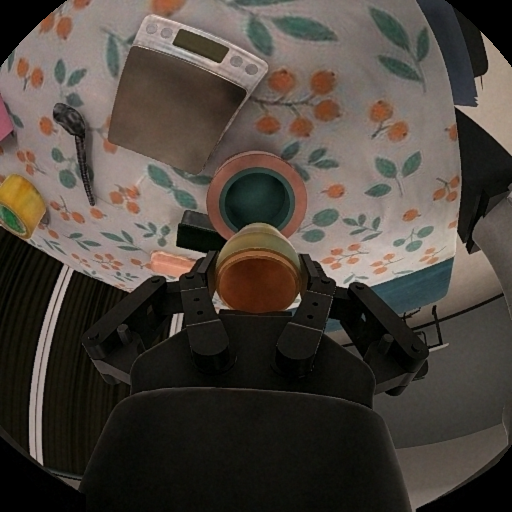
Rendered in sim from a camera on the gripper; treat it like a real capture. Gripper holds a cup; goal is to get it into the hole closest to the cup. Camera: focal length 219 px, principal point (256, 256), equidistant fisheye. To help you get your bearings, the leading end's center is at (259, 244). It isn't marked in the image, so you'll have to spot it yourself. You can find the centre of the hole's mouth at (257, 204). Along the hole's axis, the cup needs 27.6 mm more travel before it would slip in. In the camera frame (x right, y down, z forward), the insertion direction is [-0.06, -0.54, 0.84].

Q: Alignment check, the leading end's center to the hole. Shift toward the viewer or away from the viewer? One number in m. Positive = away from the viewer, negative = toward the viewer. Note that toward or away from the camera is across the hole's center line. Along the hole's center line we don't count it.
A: -0.024
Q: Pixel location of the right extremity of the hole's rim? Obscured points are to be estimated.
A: (289, 200)
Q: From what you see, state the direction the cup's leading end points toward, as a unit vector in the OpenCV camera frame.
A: [0.03, -0.54, 0.84]
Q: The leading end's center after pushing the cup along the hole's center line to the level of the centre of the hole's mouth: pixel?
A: (257, 230)
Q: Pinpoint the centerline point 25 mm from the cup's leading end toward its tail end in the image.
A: (258, 261)
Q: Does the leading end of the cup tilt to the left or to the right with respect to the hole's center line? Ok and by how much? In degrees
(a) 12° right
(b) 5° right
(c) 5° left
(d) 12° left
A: b
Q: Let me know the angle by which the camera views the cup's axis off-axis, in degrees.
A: 30°
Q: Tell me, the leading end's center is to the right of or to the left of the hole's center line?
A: left
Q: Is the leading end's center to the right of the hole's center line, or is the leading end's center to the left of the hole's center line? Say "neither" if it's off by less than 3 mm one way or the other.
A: left
